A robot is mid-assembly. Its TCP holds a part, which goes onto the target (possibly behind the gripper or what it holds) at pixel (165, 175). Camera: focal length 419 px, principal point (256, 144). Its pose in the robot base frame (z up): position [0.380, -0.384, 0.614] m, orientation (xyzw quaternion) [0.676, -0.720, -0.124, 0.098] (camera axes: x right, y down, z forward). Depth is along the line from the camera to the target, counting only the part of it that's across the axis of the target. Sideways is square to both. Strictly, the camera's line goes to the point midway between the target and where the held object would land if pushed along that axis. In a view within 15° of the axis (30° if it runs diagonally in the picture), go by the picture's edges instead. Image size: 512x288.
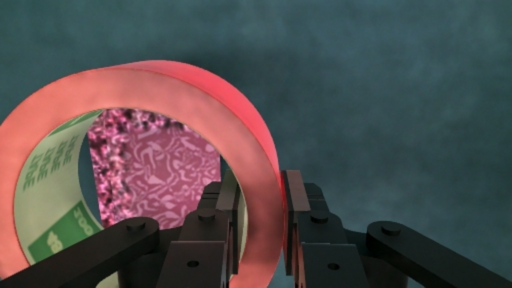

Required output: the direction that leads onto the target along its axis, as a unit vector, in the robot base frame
[0.00, 0.00, -1.00]
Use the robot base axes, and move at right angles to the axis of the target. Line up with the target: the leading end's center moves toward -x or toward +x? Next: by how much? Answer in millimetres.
11.0 mm -x
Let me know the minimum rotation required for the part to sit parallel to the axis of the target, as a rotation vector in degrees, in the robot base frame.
[-1, -4, 0]
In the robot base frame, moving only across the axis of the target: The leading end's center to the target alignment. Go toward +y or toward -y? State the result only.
+y
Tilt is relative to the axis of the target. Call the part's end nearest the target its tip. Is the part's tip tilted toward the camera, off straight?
No.
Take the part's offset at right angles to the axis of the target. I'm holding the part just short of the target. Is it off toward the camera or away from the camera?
It's off toward the camera.
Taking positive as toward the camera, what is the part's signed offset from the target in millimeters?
+13.7 mm
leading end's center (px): (164, 176)
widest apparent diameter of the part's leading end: 231 px
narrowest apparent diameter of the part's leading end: 214 px
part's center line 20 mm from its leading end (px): (152, 192)
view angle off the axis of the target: 26°
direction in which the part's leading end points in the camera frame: [0.02, -0.24, 0.97]
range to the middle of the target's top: 22.1 cm
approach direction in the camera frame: [0.03, -0.31, 0.95]
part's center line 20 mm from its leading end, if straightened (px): (152, 196)
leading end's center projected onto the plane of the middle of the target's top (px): (178, 154)
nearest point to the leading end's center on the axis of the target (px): (149, 200)
